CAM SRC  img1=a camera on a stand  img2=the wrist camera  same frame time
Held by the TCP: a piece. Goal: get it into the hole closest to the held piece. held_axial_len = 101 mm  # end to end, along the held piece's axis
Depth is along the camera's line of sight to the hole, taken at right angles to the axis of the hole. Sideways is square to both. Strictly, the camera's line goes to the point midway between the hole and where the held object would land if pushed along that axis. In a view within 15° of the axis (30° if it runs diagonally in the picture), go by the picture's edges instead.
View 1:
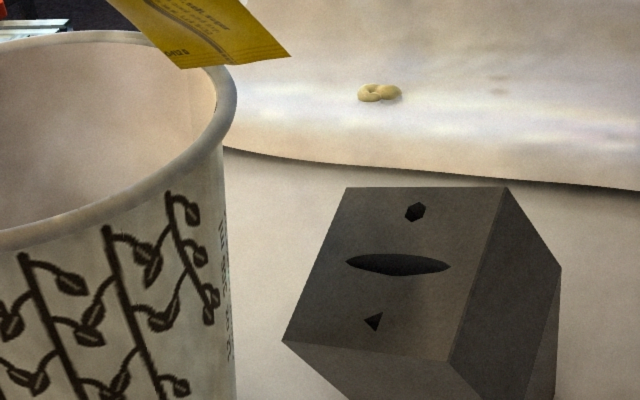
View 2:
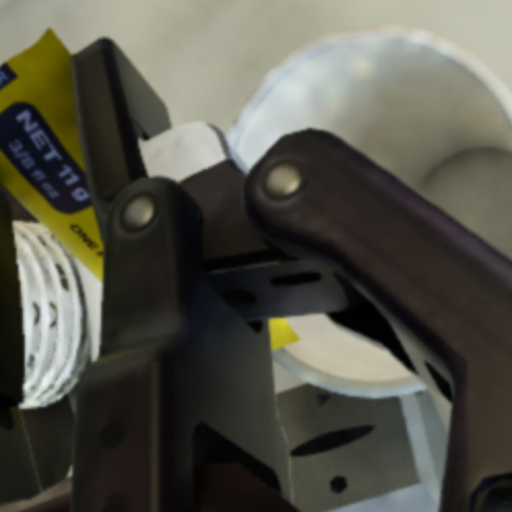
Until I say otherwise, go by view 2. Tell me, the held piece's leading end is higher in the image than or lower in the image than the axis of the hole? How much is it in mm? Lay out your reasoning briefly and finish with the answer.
Leading end at (246, 359), hole at (330, 440)
Gap along the axis ≈ 67.9 mm
Pushed straight in, it lands at (334, 449)
Its miss has a component of 10.2 px toward the bottom of the picture
Scale that way ≈ 2.91 px/mm
Offset = 10.2 / 2.91 = 3.5 mm
Answer: 3.5 mm lower
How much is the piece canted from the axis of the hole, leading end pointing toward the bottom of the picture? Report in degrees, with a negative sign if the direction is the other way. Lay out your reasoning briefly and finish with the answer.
Leading end at (246, 359)
50 mm back along its center line: (140, 241)
If it were straight, that would be at (143, 254)
The difference has a component of 15.0 px toward the top of the picture
At about 3.87 px/mm, that's 15.0 / 3.87 = 3.9 mm
Its tail end leans asin(3.9 / 50) = 4° that way, so its leading end points toward the bottom of the picture
Answer: 4
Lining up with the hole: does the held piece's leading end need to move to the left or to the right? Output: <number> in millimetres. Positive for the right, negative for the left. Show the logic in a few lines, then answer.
Leading end at (246, 359), hole at (330, 440)
Gap along the axis ≈ 67.9 mm
Pushed straight in, it lands at (334, 449)
Its miss has a component of 2.9 px to the right
Scale that way ≈ 3.09 px/mm
Offset = 2.9 / 3.09 = 0.9 mm
Answer: -0.9
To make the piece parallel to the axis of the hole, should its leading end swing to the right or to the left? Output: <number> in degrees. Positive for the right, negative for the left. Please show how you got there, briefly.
Leading end at (246, 359)
50 mm back along its center line: (140, 241)
If it were straight, that would be at (143, 254)
The difference has a component of 2.7 px to the left
At about 4.56 px/mm, that's 2.7 / 4.56 = 0.6 mm
Its tail end leans asin(0.6 / 50) = 1° that way, so its leading end points to the right
Answer: -1
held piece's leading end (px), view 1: (233, 64)
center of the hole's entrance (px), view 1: (395, 264)
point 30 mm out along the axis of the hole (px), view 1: (330, 192)
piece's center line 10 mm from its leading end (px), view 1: (200, 32)
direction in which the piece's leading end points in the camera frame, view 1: [0.54, 0.50, 0.68]
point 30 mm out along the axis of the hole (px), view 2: (296, 405)
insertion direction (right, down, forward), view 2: [0.55, 0.52, 0.65]
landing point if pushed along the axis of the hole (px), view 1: (397, 252)
